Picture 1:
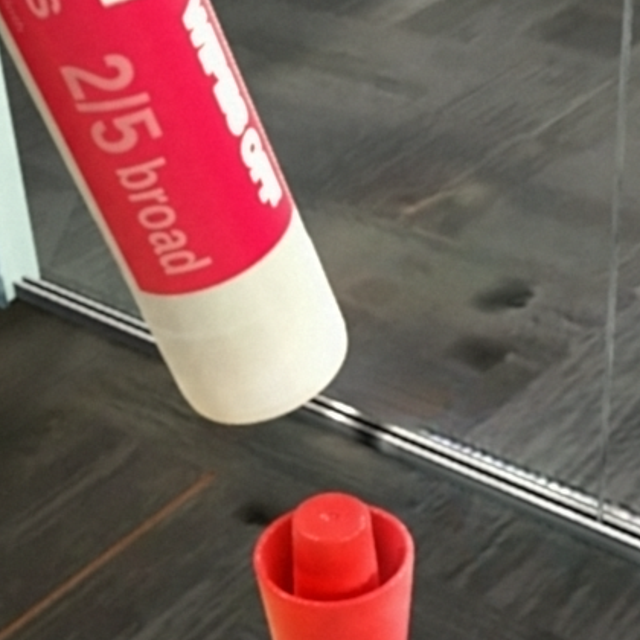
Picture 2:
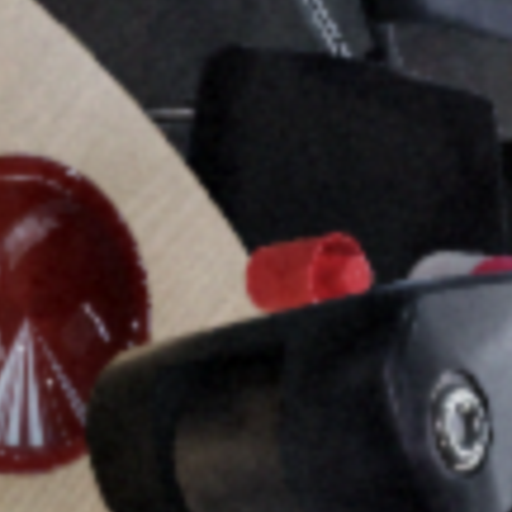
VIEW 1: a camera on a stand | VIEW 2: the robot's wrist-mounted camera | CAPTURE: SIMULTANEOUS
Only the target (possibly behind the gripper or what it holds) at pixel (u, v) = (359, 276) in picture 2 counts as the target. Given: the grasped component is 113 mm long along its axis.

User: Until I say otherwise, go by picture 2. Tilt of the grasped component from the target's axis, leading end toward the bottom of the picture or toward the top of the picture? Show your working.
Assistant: Leading end at (438, 299)
10 mm back along its center line: (471, 302)
If it were straight, that would be at (480, 297)
The difference has a component of 4.5 px toward the bottom of the picture
At about 5.28 px/mm, that's 4.5 / 5.28 = 0.9 mm
Its back end leans asin(0.9 / 10) = 5° that way, so its leading end points toward the top of the picture
Answer: Up
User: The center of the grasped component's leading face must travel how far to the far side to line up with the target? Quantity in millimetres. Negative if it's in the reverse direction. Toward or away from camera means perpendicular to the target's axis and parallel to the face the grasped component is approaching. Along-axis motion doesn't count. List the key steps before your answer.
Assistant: Picture 2: leading end at (438, 299), target at (359, 276)
Picture 1: leading end at (266, 363), target at (330, 515)
Let g be the gap along the axis, d the offset away from picture 2's camera, and s the offset downward in picture 2
s ≈ 5.2 mm
In picture 2 it looks 15.3 mm out along the axis: 0.76 g + 0.65 d - 0.01 s = 15.3
In picture 1 it looks -5.5 mm across the axis (right is positive): 0.99 d + 0.12 s = -5.5
Solving: g = 25.5 mm, d = -6.2 mm
Answer: +6.2
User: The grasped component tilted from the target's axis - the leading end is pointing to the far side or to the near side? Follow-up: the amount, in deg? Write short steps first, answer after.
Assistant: Leading end at (438, 299)
10 mm back along its center line: (471, 302)
If it were straight, that would be at (480, 297)
The difference has a component of 8.2 px to the near side
At about 3.0 px/mm, that's 8.2 / 3.0 = 2.7 mm
Its back end leans asin(2.7 / 10) = 16° that way, so its leading end points to the far side
Answer: Far side, 16°
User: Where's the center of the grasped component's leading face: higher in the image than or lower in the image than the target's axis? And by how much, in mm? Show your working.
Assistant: Leading end at (438, 299), target at (359, 276)
Gap along the axis ≈ 25.5 mm
Pushed straight on, it lands at (340, 302)
Its miss has a component of 24.9 px toward the bottom of the picture
Scale that way ≈ 4.74 px/mm
Offset = 24.9 / 4.74 = 5.3 mm
Answer: Lower, 5.3 mm
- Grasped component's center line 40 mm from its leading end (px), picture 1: (113, 34)
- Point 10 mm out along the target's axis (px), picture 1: (325, 446)
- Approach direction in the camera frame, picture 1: [0.07, 0.82, 0.56]
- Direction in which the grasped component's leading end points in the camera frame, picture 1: [0.32, 0.70, 0.63]
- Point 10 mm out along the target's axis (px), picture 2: (395, 274)
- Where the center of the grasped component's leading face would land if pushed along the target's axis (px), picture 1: (283, 551)
